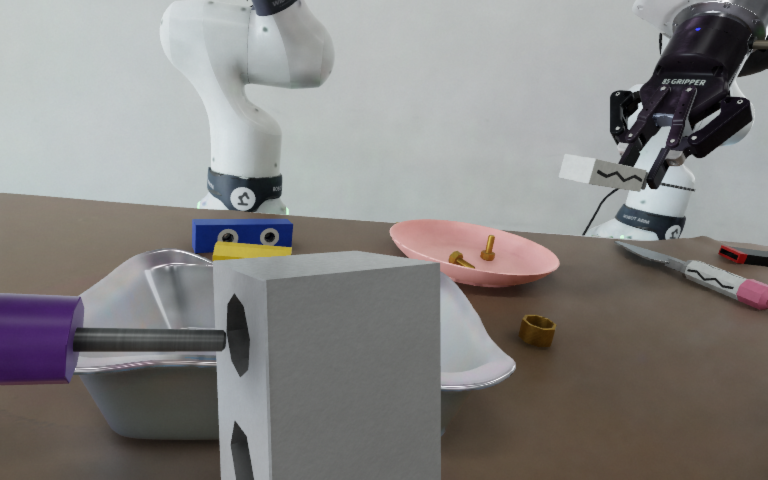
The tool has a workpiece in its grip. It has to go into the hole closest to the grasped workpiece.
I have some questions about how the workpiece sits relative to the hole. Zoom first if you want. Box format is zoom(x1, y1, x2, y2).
zoom(0, 110, 370, 480)
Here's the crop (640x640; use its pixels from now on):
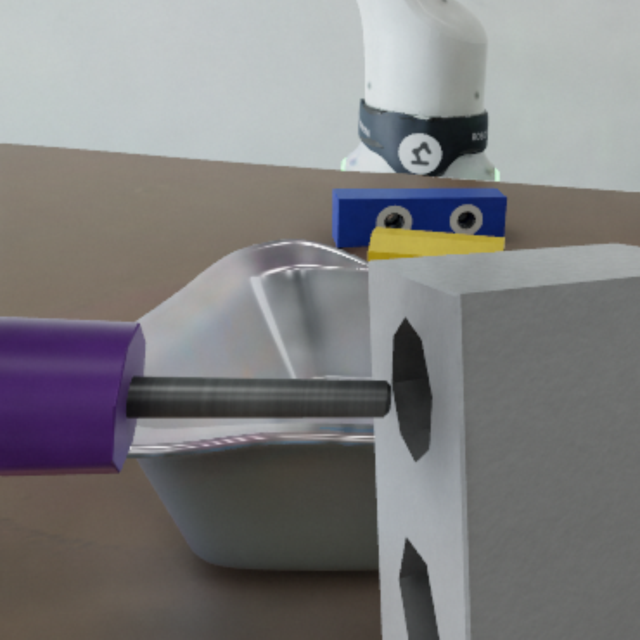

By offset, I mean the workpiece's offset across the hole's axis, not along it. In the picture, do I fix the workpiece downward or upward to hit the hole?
Fix it upward in the picture.

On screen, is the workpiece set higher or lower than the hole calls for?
lower

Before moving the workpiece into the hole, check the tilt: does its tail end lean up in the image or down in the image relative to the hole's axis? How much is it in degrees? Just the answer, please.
Up, 10°

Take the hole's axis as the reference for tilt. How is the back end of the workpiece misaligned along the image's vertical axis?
Tilted up

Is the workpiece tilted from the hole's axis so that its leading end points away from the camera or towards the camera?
Towards

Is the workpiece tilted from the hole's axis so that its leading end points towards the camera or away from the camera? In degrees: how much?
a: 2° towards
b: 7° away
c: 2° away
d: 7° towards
d
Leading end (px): (389, 399)
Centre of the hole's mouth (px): (410, 389)
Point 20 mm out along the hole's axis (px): (278, 410)
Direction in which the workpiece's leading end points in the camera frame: [0.90, 0.10, 0.42]
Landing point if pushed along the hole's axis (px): (410, 395)
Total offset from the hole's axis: 1.1 mm
